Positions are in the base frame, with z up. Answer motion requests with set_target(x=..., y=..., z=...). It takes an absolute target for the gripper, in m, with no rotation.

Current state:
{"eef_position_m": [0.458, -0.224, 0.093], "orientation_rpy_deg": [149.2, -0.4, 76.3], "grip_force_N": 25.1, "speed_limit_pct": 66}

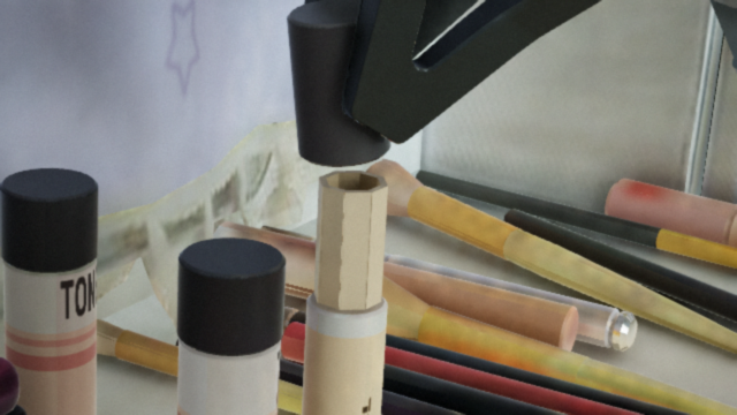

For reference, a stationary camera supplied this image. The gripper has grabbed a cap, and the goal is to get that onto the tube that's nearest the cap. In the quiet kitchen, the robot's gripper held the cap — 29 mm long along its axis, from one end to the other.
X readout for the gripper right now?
0.458 m

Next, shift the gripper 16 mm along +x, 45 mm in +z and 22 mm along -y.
set_target(x=0.474, y=-0.246, z=0.138)

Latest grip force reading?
25.1 N
